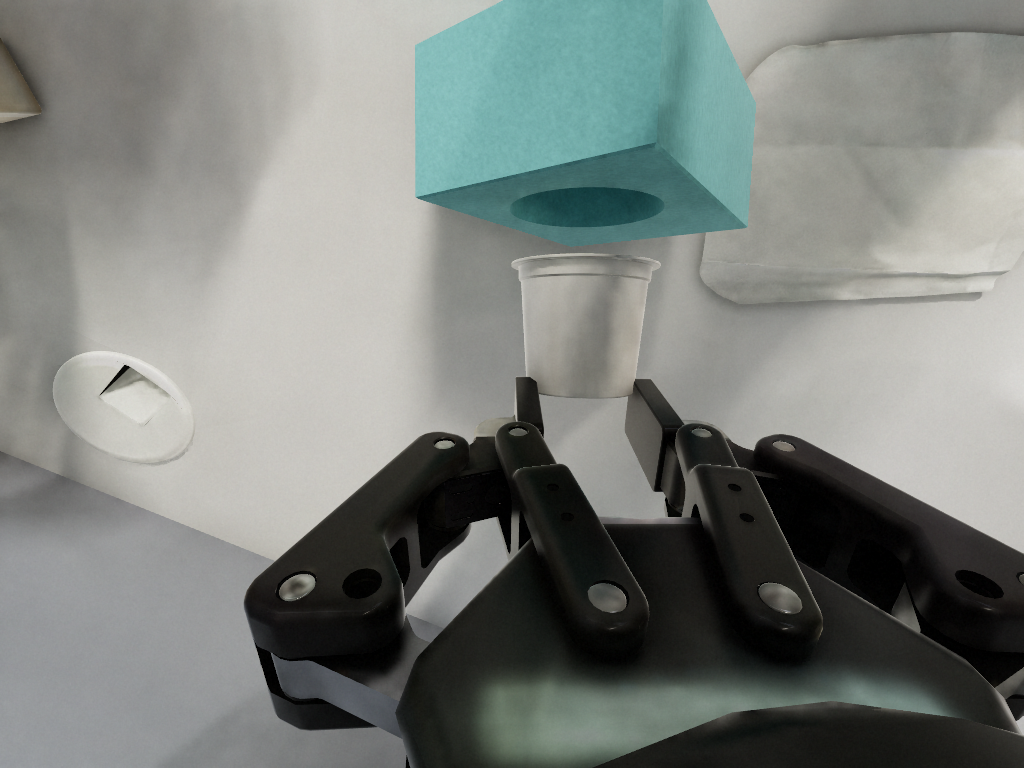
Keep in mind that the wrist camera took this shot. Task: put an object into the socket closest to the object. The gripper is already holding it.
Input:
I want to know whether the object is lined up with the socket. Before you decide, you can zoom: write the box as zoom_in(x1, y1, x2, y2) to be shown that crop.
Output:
zoom_in(370, 80, 760, 470)
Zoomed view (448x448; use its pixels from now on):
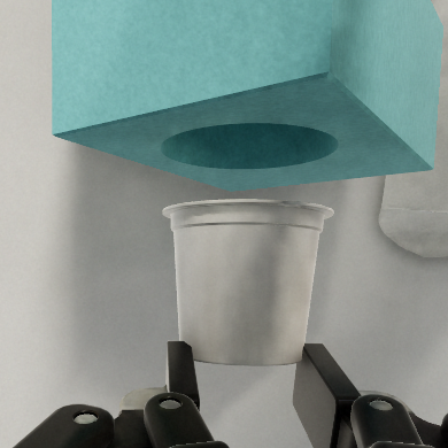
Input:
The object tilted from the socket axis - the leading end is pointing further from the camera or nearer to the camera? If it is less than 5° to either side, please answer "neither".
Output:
neither
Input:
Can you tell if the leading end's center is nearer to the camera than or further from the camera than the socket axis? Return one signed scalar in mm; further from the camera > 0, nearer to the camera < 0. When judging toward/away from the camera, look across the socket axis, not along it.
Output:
-6.8
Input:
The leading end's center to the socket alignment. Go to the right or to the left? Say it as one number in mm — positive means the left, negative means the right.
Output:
0.3
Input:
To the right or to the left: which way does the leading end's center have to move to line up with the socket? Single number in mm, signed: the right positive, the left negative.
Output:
-0.3
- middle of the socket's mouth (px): (247, 149)
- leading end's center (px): (246, 212)
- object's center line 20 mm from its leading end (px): (243, 279)
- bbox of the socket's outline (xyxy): [160, 123, 338, 169]
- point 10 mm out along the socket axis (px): (246, 183)
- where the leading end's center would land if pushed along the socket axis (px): (248, 143)
